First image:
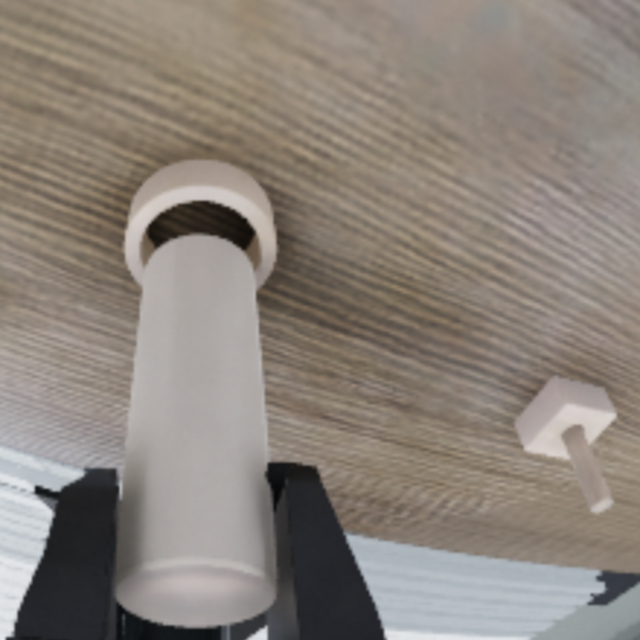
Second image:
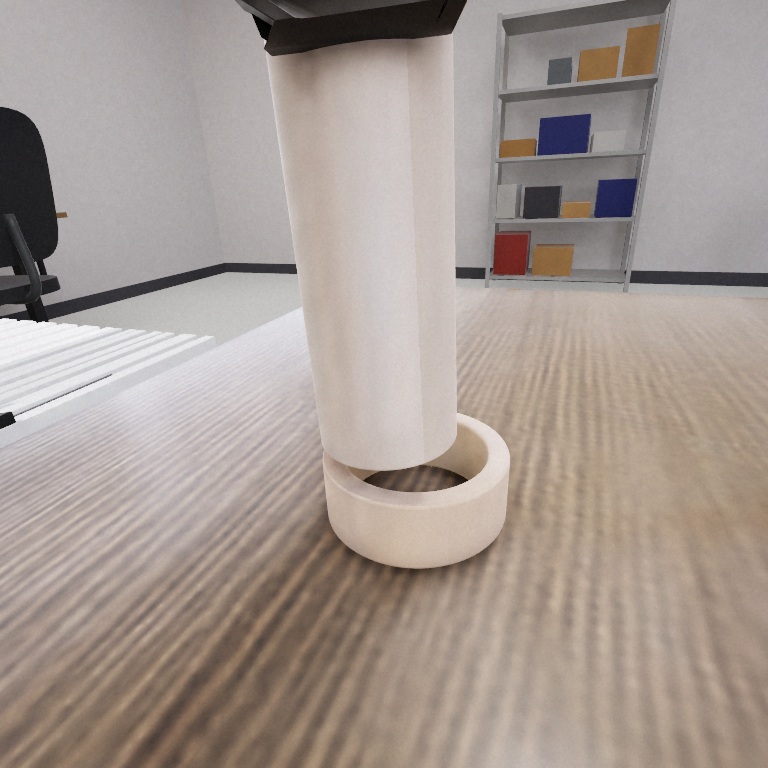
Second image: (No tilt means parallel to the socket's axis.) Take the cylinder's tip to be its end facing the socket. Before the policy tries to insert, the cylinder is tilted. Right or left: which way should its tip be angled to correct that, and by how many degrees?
Left, 2.0 degrees
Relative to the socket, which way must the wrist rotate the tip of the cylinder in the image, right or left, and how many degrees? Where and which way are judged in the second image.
Left, 2.0 degrees
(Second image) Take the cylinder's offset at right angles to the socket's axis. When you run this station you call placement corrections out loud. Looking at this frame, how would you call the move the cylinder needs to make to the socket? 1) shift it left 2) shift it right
2
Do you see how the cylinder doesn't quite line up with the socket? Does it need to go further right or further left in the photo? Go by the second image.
It needs to go further right.
